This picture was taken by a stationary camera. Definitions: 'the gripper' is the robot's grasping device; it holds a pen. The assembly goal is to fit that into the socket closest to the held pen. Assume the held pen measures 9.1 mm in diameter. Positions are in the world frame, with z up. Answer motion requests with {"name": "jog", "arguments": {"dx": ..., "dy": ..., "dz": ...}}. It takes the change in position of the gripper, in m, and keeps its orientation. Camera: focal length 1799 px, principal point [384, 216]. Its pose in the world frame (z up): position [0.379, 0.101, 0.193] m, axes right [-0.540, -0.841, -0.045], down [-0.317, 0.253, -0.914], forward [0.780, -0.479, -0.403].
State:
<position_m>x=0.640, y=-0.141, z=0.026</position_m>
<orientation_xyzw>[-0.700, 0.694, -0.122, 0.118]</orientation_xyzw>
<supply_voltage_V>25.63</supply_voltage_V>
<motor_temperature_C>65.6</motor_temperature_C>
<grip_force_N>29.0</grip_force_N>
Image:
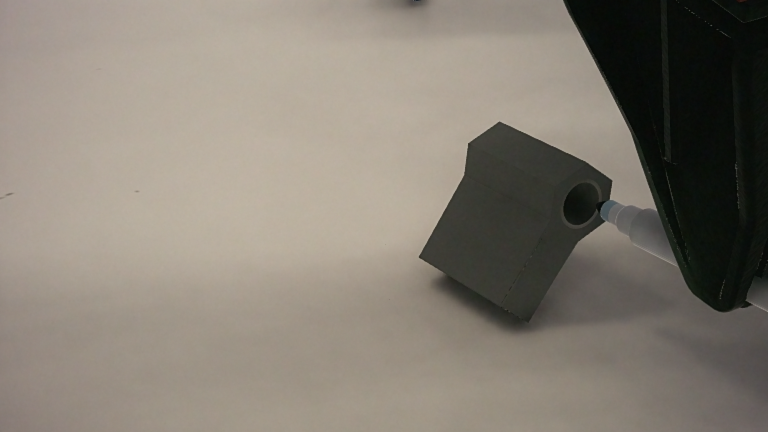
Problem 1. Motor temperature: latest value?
65.6 C
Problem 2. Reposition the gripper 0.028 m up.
{"name": "jog", "arguments": {"dx": 0.000, "dy": 0.000, "dz": 0.028}}
